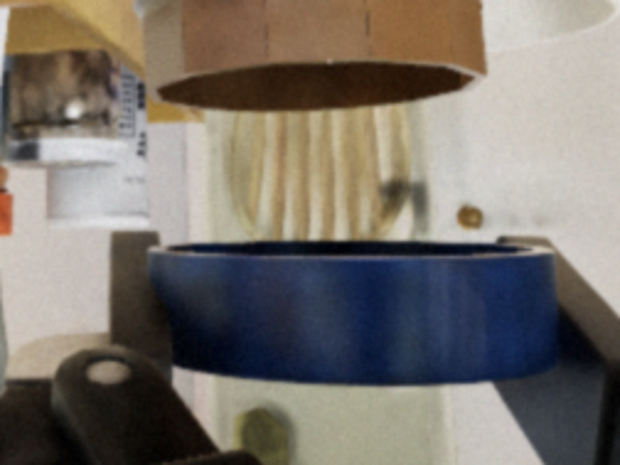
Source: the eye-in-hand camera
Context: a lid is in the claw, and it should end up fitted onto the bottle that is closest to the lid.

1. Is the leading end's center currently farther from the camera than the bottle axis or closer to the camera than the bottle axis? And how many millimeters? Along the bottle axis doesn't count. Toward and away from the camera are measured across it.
Hard to tell from this view: probably between 4 mm closer and 7 mm farther. I'd look again from closer, or from another side.
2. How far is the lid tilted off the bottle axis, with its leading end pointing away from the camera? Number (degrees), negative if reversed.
-3
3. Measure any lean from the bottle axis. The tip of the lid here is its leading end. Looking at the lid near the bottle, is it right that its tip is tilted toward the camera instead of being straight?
Yes
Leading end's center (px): [343, 247]
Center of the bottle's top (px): [310, 91]
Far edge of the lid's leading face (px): [341, 240]
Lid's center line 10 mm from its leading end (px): [346, 327]
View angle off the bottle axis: 82°
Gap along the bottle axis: 21 mm
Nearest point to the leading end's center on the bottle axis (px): [319, 248]
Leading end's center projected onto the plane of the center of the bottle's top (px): [333, 90]
